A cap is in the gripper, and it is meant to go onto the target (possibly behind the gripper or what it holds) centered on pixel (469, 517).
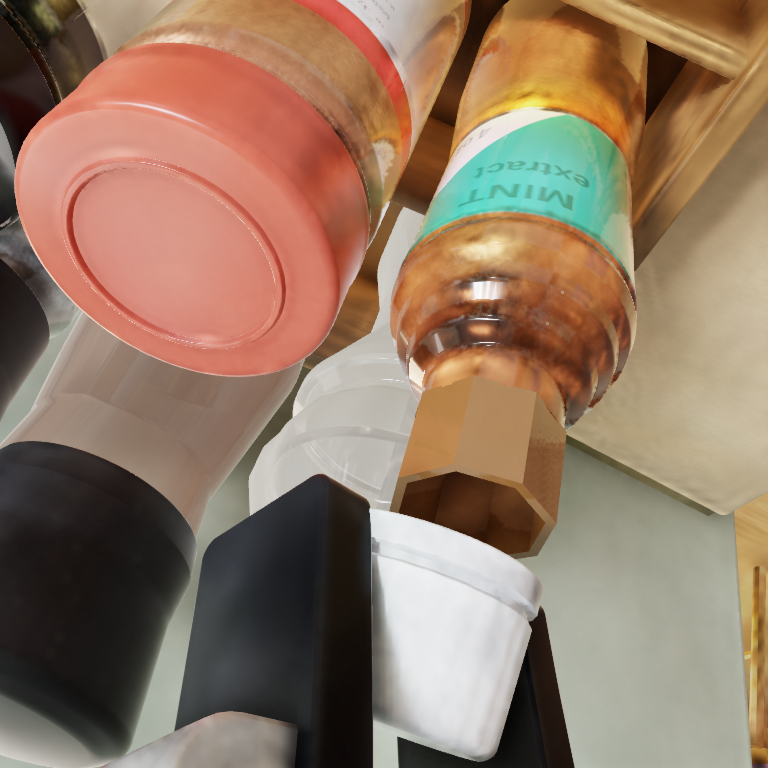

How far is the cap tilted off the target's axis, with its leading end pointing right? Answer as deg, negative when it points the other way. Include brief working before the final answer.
Leading end at (424, 554)
10 mm back along its center line: (400, 634)
If it were straight, that would be at (406, 629)
The difference has a component of 5.8 px left
At about 8.6 px/mm, that's 5.8 / 8.6 = 0.7 mm
Its tail end leans asin(0.7 / 10) = 4° that way, so its leading end points right
Final answer: +4
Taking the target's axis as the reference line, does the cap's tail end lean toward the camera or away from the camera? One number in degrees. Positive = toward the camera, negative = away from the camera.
-16
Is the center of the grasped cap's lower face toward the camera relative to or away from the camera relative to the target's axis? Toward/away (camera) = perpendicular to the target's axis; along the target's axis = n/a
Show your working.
Leading end at (424, 554), target at (469, 517)
Gap along the axis ≈ 12.5 mm
Pushed straight on, it lands at (443, 474)
Its miss has a component of 36.2 px toward the camera
Scale that way ≈ 4.11 px/mm
Offset = 36.2 / 4.11 = 8.8 mm
Final answer: toward
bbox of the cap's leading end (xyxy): [312, 504, 543, 598]
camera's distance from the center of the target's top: 11.1 cm
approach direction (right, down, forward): [0.24, -0.71, 0.66]
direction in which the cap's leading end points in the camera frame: [0.31, -0.85, 0.42]
